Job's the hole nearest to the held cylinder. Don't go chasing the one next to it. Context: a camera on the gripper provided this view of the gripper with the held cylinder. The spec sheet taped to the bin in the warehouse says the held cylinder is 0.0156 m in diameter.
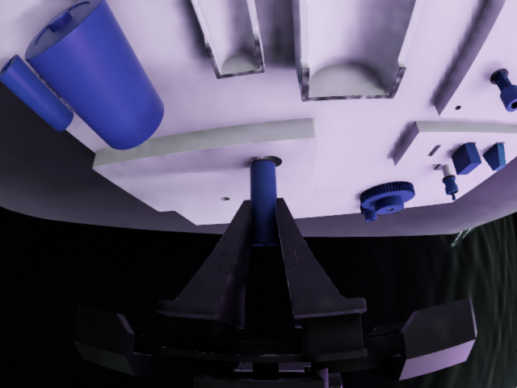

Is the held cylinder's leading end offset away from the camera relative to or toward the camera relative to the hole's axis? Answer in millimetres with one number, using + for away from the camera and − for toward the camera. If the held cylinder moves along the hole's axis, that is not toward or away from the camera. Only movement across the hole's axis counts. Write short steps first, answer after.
Leading end at [262, 163], hole at [268, 162]
Gap along the axis ≈ 1.9 mm
Pushed straight in, it lands at [262, 160]
Its miss has a component of 1.9 px toward the camera
Scale that way ≈ 0.75 px/mm
Offset = 1.9 / 0.75 = 2.5 mm
Final answer: -2.5

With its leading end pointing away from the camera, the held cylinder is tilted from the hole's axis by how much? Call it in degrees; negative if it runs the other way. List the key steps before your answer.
Leading end at [262, 163]
30 mm back along its center line: [264, 211]
If it were straight, that would be at [264, 210]
The difference has a component of 1.0 px away from the camera
At about 0.5 px/mm, that's 1.0 / 0.5 = 2.0 mm
Its rear end leans asin(2.0 / 30) = 4° that way, so its leading end points toward the camera
Final answer: -4
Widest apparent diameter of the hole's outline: 27 px
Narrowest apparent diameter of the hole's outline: 12 px
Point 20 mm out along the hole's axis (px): [270, 192]
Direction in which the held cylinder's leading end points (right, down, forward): [-0.03, -0.96, 0.29]
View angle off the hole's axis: 63 deg
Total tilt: 4 deg
